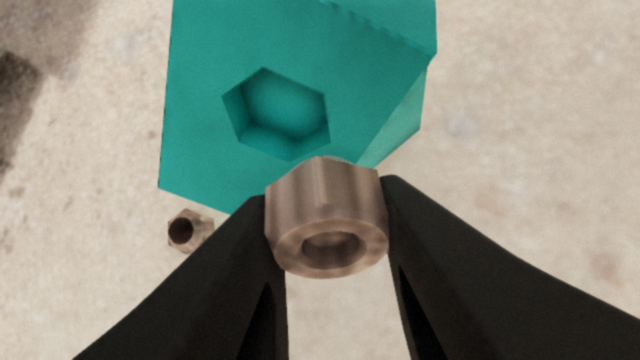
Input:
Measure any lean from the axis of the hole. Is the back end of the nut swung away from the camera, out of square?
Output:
No

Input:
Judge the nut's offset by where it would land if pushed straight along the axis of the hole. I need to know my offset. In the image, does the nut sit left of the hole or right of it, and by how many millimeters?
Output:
Right of it, 12.9 mm

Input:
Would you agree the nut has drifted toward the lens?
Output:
Yes

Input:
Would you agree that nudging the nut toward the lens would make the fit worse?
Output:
Yes

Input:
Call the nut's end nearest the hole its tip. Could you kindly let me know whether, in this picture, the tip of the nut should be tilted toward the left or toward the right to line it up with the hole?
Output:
The tip should be tilted toward the right.
